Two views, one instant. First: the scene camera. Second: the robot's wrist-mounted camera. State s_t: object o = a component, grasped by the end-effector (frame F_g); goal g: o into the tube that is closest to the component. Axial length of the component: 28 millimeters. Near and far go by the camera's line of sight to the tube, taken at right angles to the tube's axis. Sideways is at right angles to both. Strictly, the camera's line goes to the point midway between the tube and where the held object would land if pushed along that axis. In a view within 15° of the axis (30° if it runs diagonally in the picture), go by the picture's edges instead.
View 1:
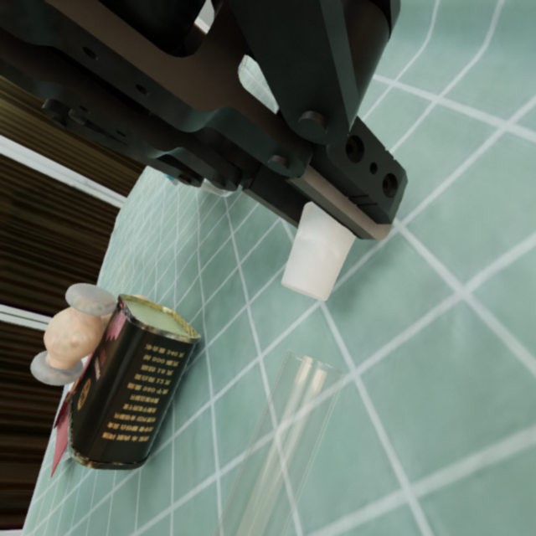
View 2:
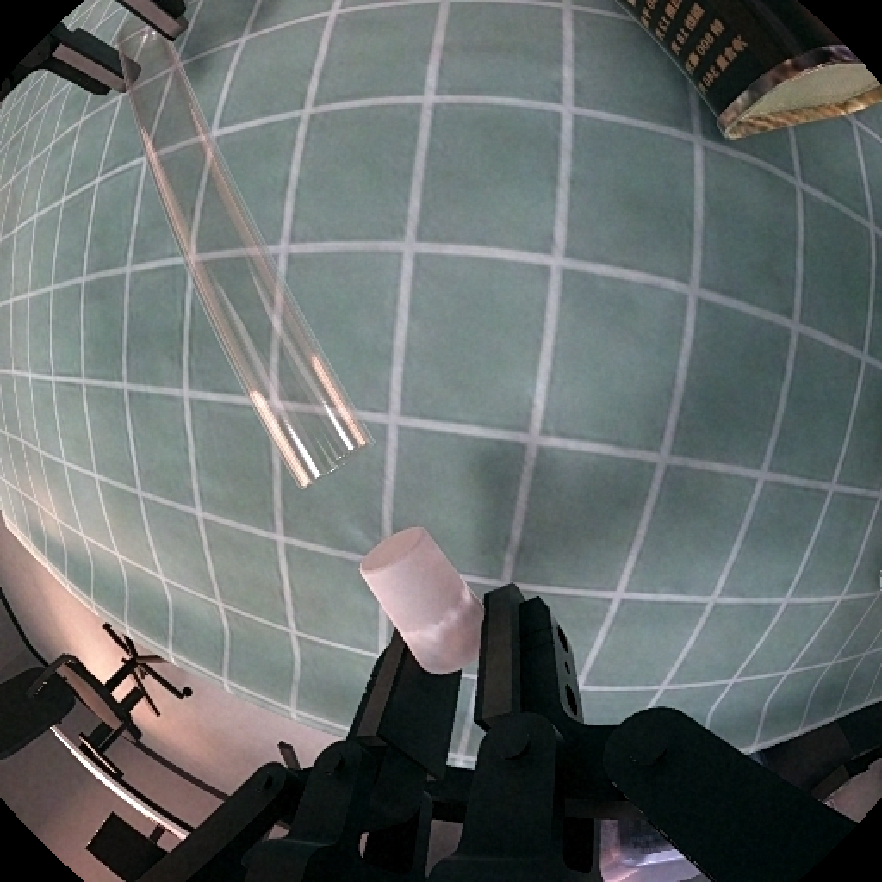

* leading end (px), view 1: (303, 292)
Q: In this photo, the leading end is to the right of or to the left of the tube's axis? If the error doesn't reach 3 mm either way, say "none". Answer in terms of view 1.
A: left
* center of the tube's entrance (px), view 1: (316, 361)
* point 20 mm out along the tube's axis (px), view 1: (338, 303)
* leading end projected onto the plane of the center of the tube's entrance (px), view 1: (281, 347)
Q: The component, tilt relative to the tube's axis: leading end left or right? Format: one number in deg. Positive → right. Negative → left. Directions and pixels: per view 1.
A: 1
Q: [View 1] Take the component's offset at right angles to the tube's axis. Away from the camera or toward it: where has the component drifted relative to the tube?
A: Toward it
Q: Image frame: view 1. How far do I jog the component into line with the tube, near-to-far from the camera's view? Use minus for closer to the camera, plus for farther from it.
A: +2.4 mm
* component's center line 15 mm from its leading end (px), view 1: (319, 250)
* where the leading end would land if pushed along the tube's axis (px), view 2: (340, 469)
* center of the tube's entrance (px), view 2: (337, 465)
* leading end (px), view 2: (391, 547)
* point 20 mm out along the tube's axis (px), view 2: (383, 538)
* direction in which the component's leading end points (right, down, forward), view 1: [-0.37, 0.92, -0.10]
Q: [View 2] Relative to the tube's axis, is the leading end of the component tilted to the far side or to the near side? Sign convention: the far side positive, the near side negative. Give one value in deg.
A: 1
